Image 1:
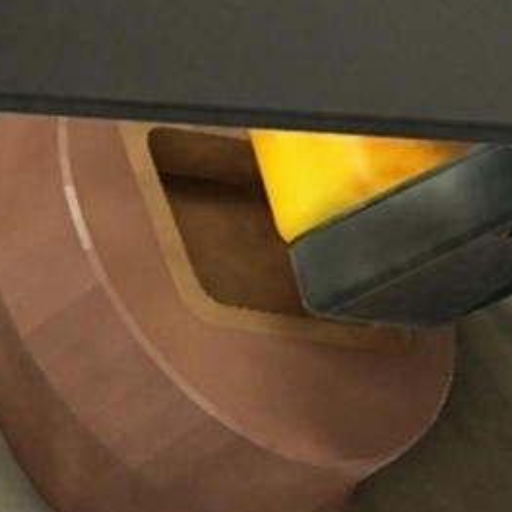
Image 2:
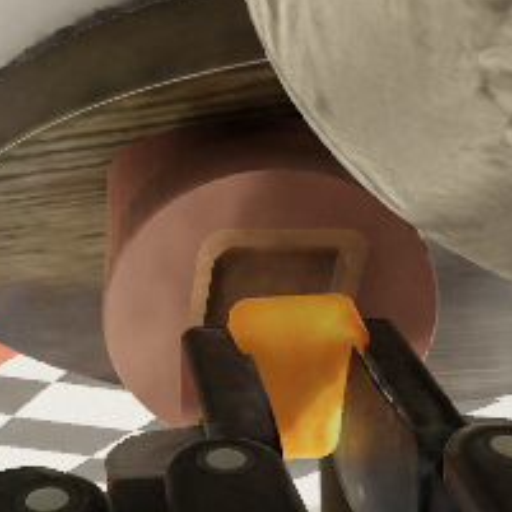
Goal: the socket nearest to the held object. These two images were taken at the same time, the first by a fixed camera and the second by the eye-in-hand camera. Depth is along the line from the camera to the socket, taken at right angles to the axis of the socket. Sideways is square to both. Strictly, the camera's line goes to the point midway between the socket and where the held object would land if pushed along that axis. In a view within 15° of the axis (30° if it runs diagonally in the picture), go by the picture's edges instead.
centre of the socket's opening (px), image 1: x=266, y=228
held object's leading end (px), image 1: x=338, y=186
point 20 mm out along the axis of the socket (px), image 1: x=414, y=124
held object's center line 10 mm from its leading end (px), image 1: x=410, y=142
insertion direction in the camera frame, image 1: [-0.67, 0.48, 0.57]
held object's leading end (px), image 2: x=279, y=352
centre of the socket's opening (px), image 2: x=269, y=320
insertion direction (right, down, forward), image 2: [0.04, -0.54, 0.84]
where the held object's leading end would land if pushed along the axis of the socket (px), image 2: x=273, y=317
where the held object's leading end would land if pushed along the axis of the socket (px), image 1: x=271, y=233

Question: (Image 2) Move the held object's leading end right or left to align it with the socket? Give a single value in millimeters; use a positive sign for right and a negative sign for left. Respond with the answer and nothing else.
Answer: -0.6

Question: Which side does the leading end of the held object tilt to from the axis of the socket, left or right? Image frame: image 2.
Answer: left

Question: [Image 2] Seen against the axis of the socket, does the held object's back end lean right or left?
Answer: right

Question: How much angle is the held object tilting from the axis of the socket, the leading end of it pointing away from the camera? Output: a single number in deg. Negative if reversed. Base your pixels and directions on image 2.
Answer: -5

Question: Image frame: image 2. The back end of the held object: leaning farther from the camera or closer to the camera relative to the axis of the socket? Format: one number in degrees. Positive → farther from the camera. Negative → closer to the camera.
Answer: 5

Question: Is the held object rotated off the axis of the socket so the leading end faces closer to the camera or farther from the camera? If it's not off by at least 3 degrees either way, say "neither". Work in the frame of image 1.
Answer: farther

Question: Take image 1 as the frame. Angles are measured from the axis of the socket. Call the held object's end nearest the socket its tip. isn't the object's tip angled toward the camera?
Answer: no
